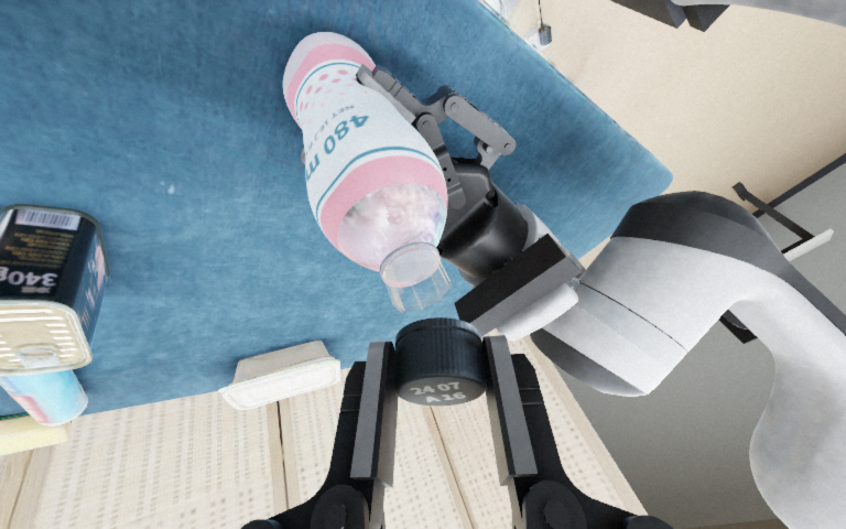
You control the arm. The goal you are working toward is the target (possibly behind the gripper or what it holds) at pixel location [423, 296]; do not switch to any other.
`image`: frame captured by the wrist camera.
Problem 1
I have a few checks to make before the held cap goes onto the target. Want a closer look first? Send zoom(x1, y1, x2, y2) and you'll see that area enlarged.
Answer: zoom(350, 260, 510, 420)
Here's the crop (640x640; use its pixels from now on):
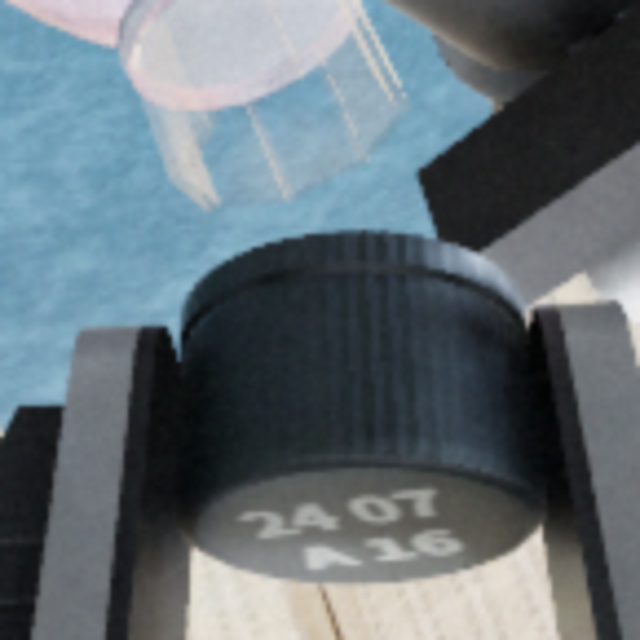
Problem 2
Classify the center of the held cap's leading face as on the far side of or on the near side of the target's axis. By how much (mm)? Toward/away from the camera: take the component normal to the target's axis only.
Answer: 1.7 mm to the near side
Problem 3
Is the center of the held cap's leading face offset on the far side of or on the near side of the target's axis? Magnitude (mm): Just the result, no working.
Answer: 1.7 mm to the near side
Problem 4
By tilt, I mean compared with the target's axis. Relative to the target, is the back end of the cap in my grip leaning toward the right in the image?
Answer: No
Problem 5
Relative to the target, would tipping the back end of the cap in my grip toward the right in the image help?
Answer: Yes
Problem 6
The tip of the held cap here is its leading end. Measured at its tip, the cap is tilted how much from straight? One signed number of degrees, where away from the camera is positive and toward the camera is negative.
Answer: +11.8°
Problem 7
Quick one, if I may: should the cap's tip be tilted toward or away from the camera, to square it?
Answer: Toward
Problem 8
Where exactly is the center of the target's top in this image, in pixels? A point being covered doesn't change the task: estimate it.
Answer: (294, 144)
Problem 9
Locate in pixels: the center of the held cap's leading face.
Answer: (351, 320)
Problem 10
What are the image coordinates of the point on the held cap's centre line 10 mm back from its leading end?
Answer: (356, 427)
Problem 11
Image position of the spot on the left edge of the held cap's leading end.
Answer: (188, 340)
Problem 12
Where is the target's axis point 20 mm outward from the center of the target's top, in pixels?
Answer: (374, 323)
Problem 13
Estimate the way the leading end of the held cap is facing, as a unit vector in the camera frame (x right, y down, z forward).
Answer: [0.00, -0.74, 0.67]
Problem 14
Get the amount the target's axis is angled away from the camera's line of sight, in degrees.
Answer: 63.6
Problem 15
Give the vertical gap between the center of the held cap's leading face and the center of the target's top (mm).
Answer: 19.4
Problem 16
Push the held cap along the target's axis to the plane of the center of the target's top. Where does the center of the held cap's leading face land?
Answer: (276, 144)
